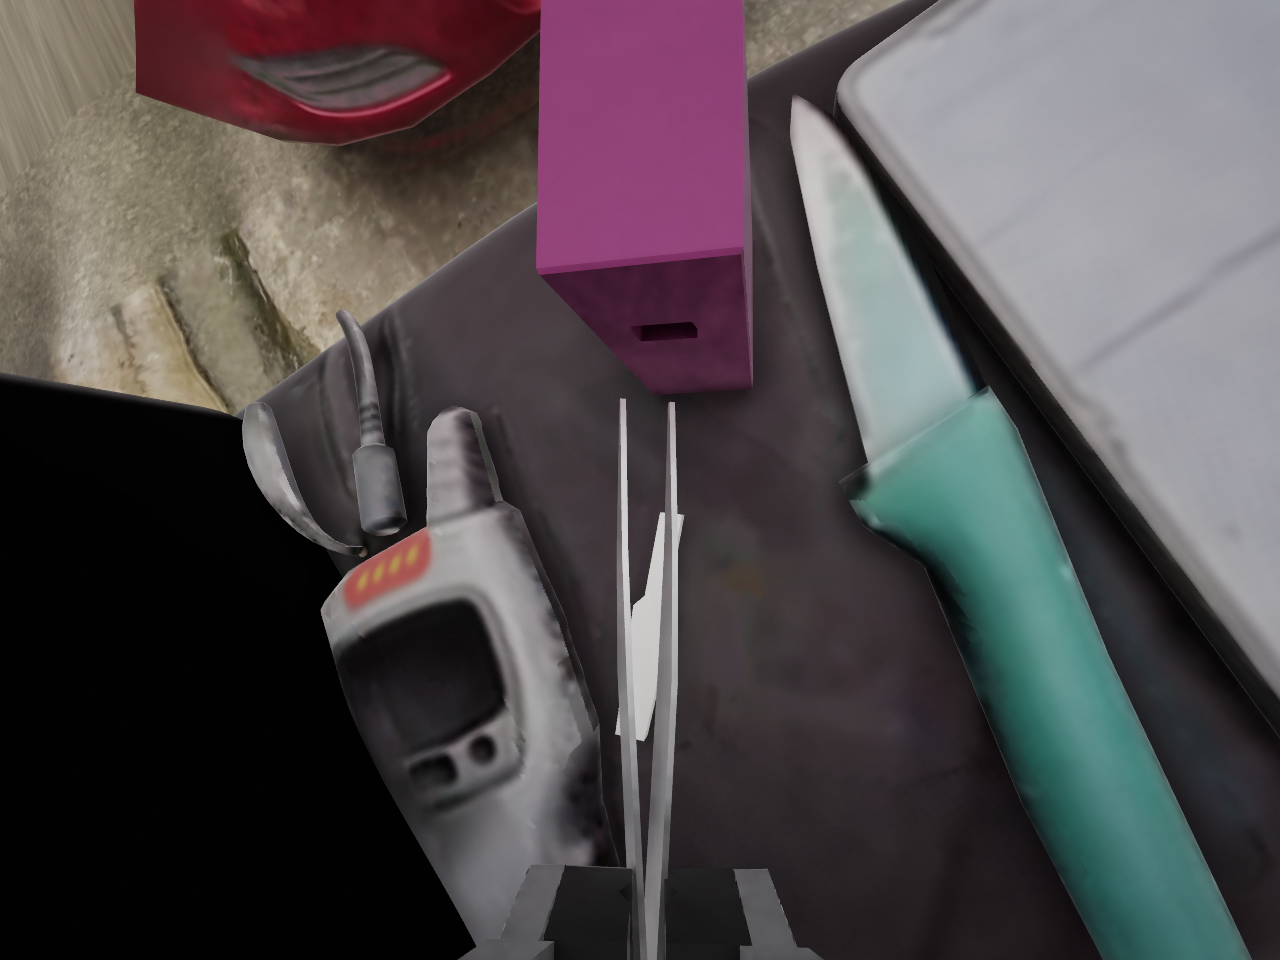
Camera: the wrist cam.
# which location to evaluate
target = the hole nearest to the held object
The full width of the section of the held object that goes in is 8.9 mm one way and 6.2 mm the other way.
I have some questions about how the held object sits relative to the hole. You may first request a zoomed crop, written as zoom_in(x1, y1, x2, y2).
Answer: zoom_in(450, 240, 810, 600)
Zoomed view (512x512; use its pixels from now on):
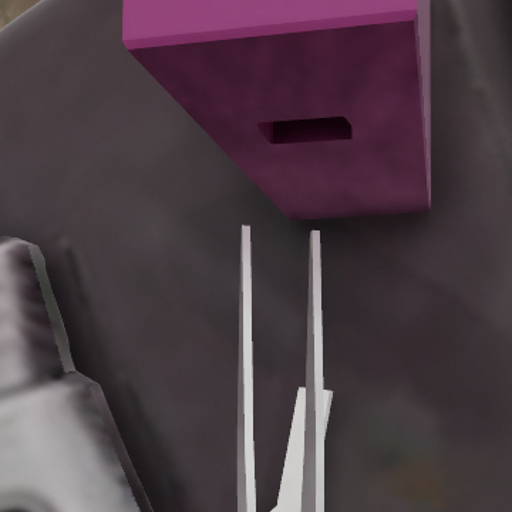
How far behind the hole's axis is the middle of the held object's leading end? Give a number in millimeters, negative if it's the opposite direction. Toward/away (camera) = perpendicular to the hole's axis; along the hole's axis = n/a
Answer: 1.9
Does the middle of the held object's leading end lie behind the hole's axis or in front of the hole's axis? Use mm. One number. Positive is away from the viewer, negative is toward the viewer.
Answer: 1.9
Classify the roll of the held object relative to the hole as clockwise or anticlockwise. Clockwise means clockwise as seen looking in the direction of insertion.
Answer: clockwise
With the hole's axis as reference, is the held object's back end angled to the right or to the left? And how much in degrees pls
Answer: 0°
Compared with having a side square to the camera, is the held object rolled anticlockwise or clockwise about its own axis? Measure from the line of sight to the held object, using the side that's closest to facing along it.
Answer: clockwise
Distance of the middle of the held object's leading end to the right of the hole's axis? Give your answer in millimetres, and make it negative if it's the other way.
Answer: -2.8
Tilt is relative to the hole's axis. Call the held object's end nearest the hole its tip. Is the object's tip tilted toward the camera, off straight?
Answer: No.
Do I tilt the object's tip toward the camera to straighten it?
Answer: Yes.
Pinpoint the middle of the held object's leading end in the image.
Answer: (280, 229)
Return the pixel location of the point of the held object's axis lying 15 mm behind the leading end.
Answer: (280, 361)
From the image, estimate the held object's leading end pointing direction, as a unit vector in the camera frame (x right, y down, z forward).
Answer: [0.00, -0.99, 0.16]
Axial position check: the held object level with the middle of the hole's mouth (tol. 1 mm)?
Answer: no
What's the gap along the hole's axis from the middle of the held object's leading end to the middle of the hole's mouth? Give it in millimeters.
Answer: 10.6 mm
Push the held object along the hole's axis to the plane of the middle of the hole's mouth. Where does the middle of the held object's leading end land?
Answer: (281, 136)
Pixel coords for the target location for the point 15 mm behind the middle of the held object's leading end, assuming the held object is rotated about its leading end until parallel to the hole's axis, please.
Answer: (279, 362)
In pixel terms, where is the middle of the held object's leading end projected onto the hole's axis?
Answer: (305, 225)
